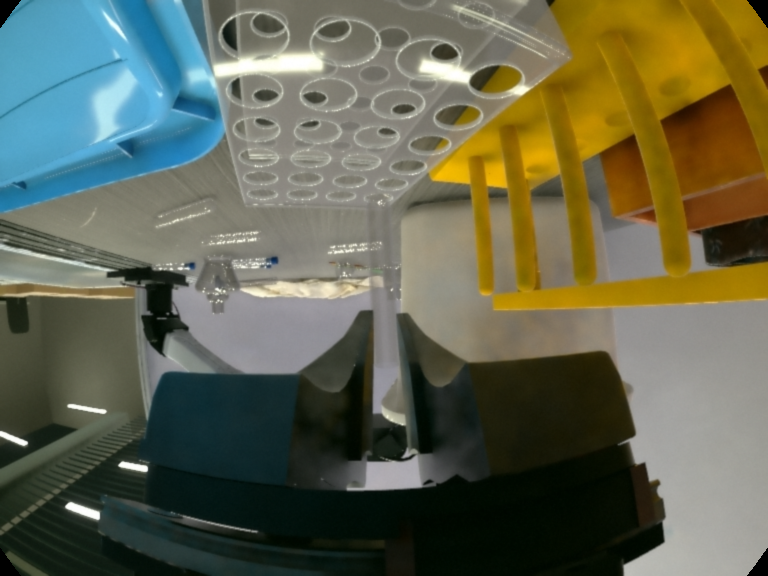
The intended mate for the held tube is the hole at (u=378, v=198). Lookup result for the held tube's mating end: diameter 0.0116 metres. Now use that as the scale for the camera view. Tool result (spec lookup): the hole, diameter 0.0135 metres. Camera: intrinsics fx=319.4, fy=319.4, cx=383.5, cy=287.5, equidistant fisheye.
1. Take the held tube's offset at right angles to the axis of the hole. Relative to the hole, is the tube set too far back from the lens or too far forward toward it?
Too far forward toward the lens, 9.3 mm.
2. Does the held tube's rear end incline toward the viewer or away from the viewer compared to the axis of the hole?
away
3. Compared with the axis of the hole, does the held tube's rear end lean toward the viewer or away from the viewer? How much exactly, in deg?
away, 5.9 deg
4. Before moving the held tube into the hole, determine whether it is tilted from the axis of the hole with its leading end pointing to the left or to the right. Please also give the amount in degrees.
left, 0.8 deg
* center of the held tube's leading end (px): (377, 196)
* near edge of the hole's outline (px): (378, 194)
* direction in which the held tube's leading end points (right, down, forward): [-0.05, -1.00, -0.05]
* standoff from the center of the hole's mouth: 2.2 mm
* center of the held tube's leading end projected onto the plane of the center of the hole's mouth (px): (377, 192)
